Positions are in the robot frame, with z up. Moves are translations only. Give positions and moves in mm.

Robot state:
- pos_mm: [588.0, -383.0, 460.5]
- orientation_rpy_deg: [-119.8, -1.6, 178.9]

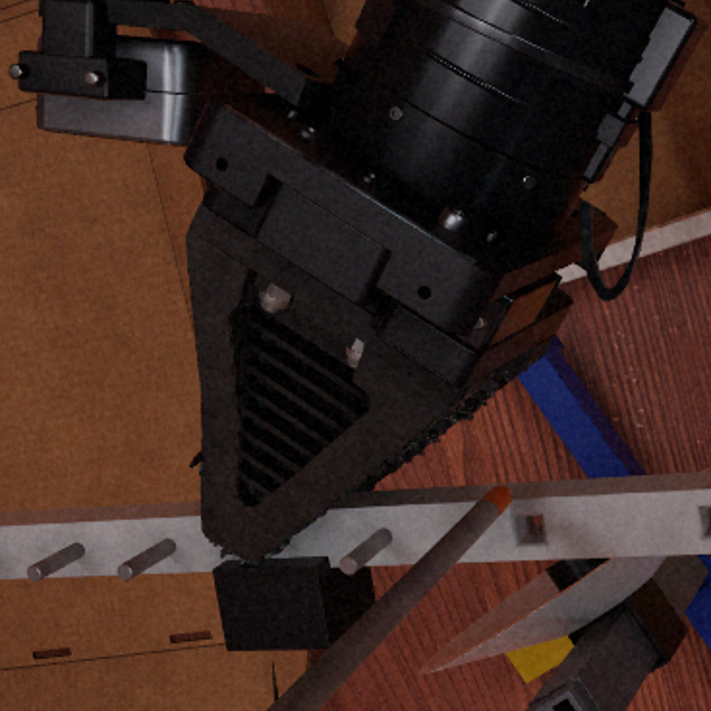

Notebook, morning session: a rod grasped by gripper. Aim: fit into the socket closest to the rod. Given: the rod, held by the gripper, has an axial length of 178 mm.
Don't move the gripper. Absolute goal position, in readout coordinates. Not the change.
[588.0, -383.0, 460.5]
